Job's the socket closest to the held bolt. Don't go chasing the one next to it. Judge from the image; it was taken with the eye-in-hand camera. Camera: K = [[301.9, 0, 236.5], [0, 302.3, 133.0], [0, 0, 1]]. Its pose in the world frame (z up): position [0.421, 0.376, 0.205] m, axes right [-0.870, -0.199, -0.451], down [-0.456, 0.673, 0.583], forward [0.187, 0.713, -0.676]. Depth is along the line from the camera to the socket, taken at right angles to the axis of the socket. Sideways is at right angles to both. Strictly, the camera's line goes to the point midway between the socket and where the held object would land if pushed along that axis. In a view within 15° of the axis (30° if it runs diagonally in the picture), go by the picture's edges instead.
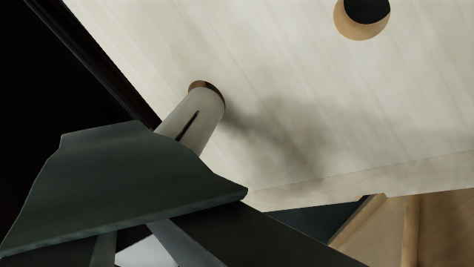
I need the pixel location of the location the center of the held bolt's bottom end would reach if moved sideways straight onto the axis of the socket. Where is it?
(202, 103)
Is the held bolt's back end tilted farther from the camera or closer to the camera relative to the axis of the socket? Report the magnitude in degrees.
6° closer
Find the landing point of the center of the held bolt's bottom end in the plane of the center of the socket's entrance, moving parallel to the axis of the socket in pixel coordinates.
(209, 100)
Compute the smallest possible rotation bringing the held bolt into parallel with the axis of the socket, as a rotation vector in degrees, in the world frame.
[-2, 8, 0]
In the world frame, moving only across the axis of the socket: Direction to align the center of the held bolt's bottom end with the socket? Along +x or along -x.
+x
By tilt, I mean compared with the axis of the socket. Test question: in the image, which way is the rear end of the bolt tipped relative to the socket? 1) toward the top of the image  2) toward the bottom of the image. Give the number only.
2
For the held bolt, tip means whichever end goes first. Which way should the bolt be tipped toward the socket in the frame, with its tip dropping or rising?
dropping
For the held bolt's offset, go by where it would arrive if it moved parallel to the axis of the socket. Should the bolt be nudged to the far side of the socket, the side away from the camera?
Yes
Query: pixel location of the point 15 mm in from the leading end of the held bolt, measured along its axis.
(187, 129)
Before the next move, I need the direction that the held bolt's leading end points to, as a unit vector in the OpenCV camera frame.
[0.32, -0.61, 0.72]
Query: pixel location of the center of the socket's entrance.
(206, 100)
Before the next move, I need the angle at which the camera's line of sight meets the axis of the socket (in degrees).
47
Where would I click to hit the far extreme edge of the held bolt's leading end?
(195, 114)
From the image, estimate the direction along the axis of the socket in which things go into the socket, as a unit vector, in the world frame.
[0.00, 0.00, -1.00]
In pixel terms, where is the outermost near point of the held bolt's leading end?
(217, 92)
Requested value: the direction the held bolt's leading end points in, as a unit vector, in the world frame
[0.14, 0.04, -0.99]
